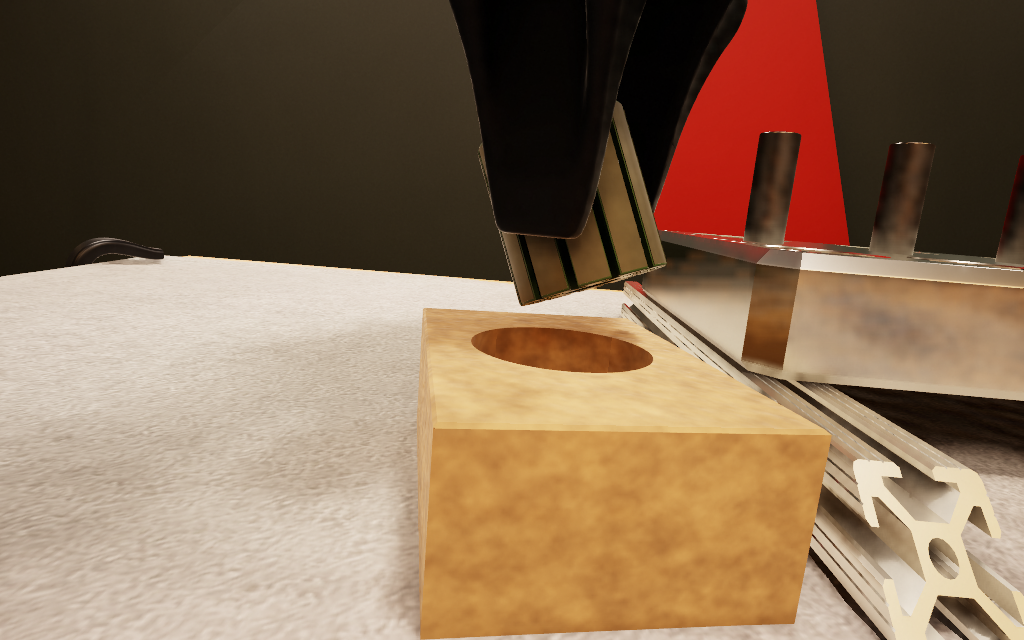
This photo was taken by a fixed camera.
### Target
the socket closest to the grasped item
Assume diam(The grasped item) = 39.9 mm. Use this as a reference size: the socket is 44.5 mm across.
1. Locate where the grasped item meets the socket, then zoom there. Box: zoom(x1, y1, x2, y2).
zoom(360, 110, 740, 490)
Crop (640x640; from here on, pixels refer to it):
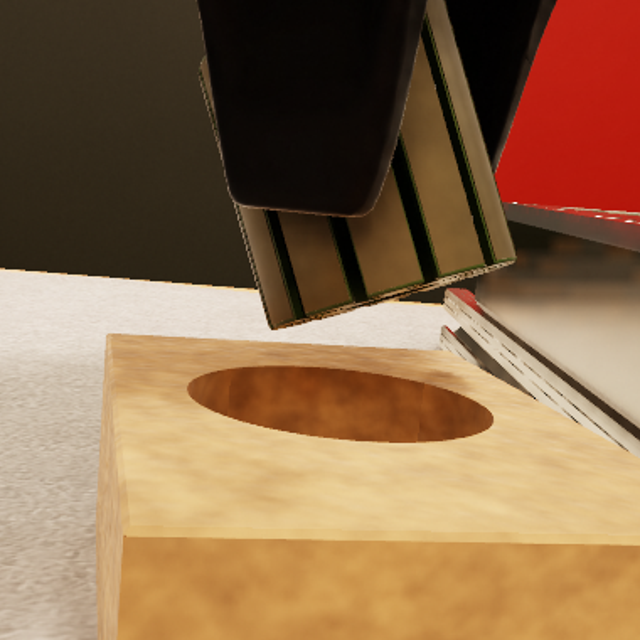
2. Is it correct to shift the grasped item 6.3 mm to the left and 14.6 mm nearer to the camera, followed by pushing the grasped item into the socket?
Not yet. Swing the grasped item's tail end 22° to the right and 9° nearer to the camera, pivoting on its bottom. Then make that move, and slide it straight in.
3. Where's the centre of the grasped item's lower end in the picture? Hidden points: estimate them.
[391, 296]
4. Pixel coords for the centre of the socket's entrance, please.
[338, 398]
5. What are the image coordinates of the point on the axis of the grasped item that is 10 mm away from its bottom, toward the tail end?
[374, 235]
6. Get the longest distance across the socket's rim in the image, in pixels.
309 px
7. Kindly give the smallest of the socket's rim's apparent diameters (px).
70 px
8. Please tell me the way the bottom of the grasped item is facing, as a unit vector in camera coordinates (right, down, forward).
[0.27, 0.96, -0.01]
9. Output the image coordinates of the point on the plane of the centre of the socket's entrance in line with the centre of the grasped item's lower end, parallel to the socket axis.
[382, 383]
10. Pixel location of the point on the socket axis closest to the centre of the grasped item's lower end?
[348, 304]
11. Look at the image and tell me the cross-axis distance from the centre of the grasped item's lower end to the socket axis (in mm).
15.9 mm
